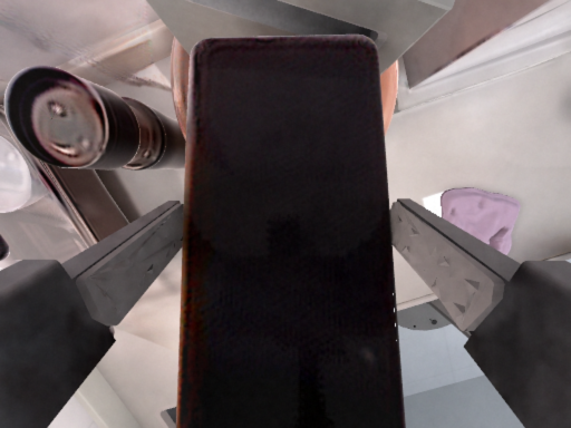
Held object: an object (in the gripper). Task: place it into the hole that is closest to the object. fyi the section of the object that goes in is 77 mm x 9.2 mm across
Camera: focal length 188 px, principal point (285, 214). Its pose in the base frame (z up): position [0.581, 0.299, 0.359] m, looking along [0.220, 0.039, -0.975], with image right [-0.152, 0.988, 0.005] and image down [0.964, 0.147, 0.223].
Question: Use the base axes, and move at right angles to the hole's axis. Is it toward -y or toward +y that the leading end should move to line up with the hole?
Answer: -y
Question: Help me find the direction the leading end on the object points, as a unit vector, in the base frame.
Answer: [-0.93, -0.16, -0.32]
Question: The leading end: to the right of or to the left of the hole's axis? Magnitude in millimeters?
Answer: 3 mm right
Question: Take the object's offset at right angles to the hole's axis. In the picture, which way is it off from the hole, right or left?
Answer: right
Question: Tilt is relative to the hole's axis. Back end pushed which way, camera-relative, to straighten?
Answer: Away from the camera.
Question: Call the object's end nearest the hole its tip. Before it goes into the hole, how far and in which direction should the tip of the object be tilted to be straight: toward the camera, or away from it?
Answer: 21° toward the camera
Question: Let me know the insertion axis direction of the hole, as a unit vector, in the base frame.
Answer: [-1.00, 0.08, 0.00]
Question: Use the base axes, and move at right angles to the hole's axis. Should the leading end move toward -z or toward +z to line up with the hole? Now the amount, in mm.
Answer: 0 mm
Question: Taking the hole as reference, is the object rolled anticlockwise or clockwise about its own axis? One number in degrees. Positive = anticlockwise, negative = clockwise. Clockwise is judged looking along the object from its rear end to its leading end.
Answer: 4
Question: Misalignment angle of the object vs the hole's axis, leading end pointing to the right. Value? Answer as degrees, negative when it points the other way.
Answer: -10
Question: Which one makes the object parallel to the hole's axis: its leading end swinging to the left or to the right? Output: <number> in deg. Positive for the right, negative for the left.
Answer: 10
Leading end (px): (282, 43)
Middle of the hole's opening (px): (279, 15)
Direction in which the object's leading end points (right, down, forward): [-0.02, -0.99, 0.10]
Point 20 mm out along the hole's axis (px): (269, 69)
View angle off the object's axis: 42°
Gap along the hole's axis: 9 mm
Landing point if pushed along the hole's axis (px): (287, 19)
